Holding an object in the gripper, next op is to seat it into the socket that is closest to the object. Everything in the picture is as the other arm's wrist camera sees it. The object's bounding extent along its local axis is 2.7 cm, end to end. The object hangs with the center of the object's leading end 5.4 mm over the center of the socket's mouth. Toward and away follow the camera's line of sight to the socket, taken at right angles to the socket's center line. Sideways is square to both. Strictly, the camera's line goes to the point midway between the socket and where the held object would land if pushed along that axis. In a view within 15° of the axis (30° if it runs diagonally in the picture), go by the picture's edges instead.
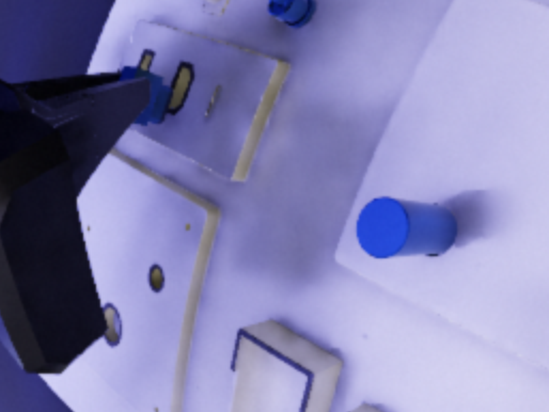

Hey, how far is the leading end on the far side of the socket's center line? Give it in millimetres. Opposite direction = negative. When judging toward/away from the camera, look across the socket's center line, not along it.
1

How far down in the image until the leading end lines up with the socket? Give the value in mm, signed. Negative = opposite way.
-9

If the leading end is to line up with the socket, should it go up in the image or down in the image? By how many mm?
Up, 9 mm

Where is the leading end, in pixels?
(163, 106)

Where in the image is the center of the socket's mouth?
(179, 88)

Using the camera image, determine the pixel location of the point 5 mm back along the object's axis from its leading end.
(156, 103)

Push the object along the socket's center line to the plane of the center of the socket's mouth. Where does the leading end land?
(172, 107)

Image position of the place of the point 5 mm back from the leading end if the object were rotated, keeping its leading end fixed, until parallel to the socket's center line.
(155, 104)
